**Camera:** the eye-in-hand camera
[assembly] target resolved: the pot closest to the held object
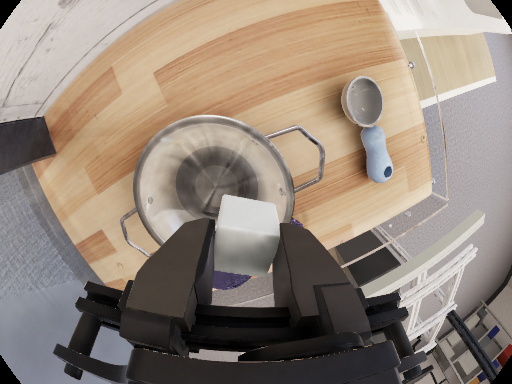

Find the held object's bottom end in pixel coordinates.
[244, 219]
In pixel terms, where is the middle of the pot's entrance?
[208, 203]
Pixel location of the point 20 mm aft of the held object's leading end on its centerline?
[244, 248]
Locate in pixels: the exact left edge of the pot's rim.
[137, 182]
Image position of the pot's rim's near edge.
[228, 123]
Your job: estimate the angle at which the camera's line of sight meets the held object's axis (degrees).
35 degrees
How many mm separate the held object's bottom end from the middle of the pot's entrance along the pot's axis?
19.9 mm
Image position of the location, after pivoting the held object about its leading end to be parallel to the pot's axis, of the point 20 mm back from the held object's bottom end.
[243, 243]
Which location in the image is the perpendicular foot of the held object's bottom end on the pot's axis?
[201, 219]
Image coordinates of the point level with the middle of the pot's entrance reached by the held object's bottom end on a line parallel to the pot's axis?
[245, 203]
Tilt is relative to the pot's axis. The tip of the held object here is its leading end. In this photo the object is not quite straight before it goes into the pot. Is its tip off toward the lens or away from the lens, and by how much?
Toward the lens, 7°
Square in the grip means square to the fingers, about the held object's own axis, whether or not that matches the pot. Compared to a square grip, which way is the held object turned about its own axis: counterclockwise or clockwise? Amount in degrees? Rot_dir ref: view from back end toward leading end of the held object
Clockwise, 8 degrees
